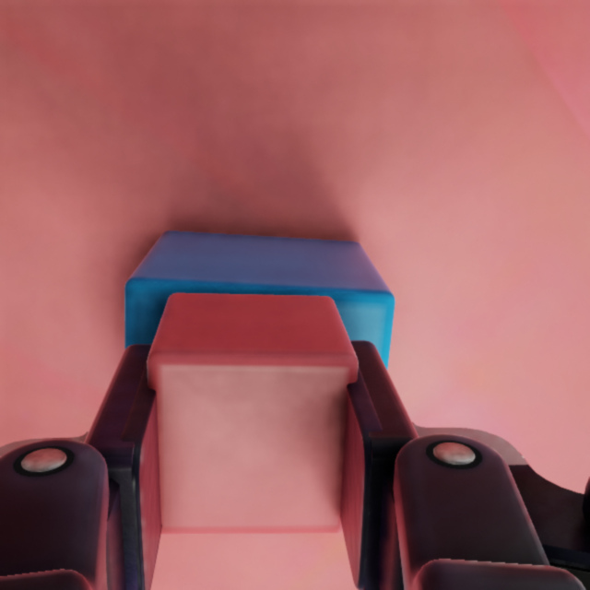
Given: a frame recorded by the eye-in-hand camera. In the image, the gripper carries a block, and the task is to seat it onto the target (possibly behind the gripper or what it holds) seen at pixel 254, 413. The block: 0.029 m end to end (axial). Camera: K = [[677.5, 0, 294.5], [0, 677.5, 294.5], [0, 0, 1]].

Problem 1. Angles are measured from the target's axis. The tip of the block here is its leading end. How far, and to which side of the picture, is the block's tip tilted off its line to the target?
2° to the left
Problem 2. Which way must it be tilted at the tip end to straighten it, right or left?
right
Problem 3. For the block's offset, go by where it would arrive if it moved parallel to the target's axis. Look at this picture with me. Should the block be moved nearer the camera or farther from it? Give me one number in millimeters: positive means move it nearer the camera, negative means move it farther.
-10.3 mm
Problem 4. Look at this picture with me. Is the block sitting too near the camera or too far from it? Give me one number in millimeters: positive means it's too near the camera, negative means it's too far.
+10.3 mm
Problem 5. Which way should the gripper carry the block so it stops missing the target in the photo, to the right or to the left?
It should carry it to the right.
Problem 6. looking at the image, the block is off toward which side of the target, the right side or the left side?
the left side
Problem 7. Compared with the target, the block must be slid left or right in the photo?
Right
